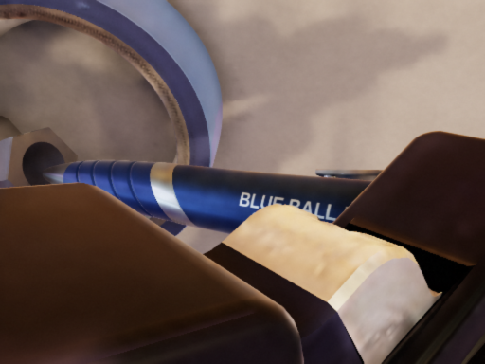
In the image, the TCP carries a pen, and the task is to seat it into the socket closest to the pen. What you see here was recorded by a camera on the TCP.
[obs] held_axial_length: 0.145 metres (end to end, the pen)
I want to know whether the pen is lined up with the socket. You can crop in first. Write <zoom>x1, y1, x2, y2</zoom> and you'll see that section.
<zoom>0, 90, 160, 250</zoom>
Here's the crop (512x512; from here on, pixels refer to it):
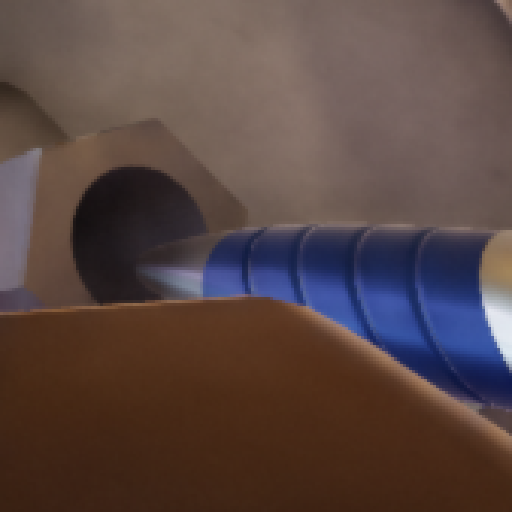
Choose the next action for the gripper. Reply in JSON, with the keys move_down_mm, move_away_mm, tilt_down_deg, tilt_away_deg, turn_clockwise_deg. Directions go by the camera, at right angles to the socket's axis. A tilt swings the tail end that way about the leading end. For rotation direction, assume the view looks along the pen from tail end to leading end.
{"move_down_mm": -1.9, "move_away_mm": 0.5, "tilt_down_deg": -13, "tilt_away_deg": 5, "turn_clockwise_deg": 0}
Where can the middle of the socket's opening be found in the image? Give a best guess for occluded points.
(143, 245)
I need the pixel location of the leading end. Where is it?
(151, 267)
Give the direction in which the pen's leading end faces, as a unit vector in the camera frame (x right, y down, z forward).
[-0.78, -0.10, 0.62]
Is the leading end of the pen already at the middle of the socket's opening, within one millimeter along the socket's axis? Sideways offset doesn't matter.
yes
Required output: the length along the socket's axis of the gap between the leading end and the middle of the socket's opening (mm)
0.8 mm
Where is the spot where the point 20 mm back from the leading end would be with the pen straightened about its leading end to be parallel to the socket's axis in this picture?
(303, 224)
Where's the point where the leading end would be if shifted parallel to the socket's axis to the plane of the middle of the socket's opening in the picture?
(145, 268)
